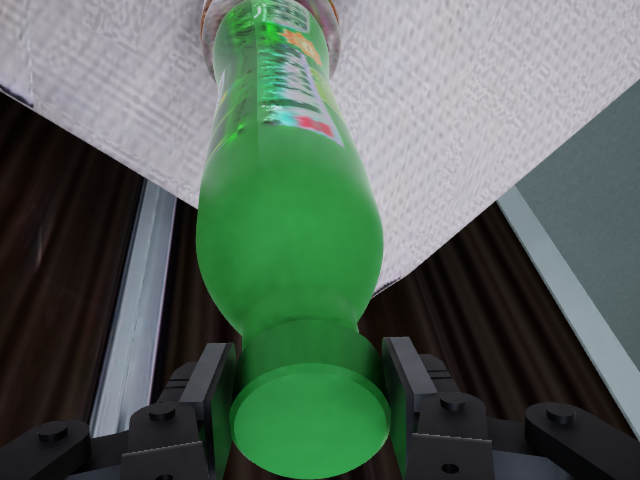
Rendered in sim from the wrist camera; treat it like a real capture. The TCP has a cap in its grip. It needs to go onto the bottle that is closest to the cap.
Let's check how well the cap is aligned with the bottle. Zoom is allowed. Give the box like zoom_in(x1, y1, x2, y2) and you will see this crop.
zoom_in(160, 220, 420, 480)
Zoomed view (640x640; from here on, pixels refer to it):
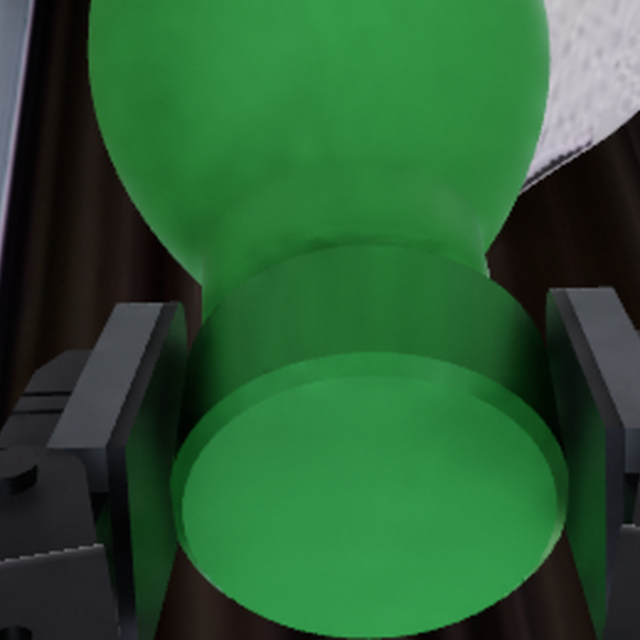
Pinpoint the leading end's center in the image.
(368, 390)
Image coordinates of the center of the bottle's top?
(352, 343)
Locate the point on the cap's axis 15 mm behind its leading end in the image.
(370, 496)
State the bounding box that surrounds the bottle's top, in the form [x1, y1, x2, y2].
[206, 241, 494, 433]
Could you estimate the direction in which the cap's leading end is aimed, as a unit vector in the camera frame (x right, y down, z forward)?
[-0.03, -0.51, 0.86]
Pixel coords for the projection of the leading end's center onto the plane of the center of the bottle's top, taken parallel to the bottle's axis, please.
(361, 332)
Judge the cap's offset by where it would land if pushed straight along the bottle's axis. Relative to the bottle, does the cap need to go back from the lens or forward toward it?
Back from the lens, 2 mm.
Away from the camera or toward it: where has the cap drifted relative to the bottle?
Toward it
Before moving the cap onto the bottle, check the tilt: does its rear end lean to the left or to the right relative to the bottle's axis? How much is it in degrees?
left, 4°
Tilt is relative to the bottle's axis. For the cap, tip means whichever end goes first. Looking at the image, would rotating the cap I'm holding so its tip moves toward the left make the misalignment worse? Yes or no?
No
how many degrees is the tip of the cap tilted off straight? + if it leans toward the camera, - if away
-8°
